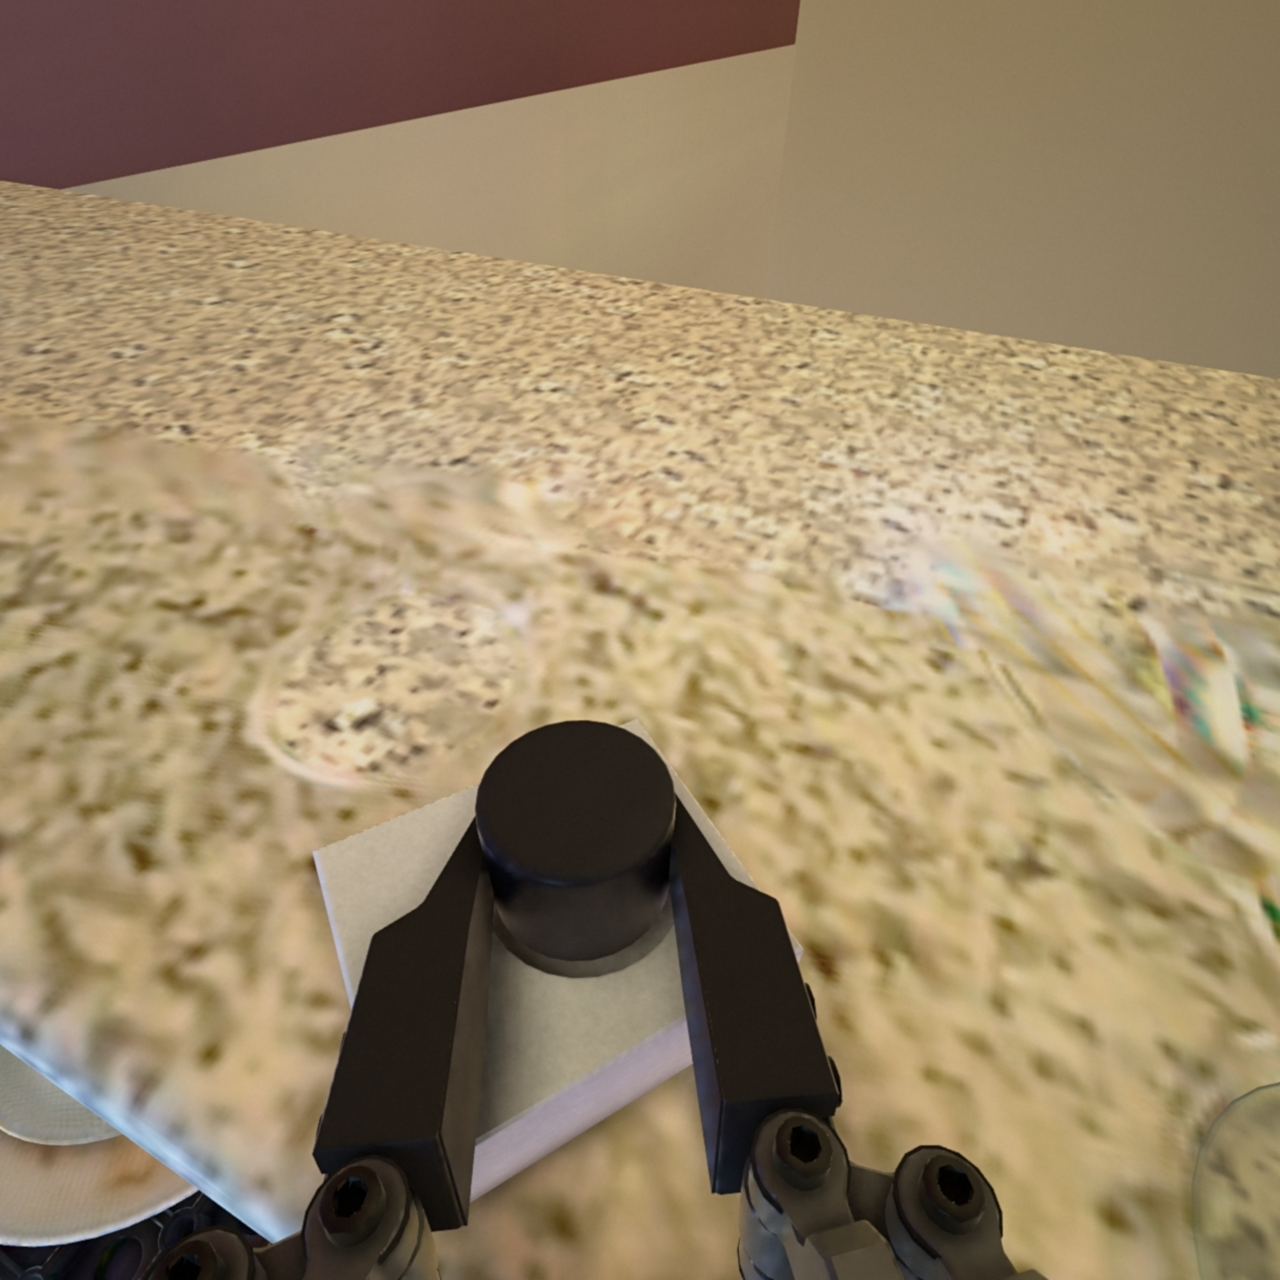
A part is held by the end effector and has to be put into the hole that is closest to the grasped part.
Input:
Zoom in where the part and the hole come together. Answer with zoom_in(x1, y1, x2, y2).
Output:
zoom_in(410, 740, 790, 1120)
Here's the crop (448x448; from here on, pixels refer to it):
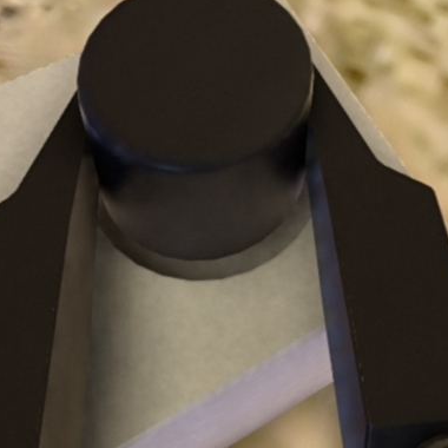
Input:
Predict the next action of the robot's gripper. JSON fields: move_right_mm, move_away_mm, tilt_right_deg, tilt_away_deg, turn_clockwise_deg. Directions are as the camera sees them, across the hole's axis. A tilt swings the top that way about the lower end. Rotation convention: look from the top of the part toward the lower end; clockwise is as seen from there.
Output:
{"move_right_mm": 0.5, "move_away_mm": 0.0, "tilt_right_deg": 0, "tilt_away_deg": -1, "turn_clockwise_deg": 0}
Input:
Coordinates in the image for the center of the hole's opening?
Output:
[206, 159]
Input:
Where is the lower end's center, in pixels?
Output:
[202, 157]
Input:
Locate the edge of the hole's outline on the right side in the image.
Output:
[323, 146]
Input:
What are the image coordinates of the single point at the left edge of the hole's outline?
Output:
[85, 173]
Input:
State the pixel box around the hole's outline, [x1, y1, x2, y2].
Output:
[86, 61, 323, 280]
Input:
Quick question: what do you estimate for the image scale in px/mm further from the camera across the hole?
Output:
6.1
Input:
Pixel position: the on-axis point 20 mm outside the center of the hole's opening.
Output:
[200, 82]
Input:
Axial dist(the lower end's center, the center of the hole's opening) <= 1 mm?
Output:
yes
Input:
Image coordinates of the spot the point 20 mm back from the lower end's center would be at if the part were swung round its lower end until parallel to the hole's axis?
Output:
[196, 80]
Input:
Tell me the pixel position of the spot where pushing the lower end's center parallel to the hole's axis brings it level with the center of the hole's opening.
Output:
[202, 160]
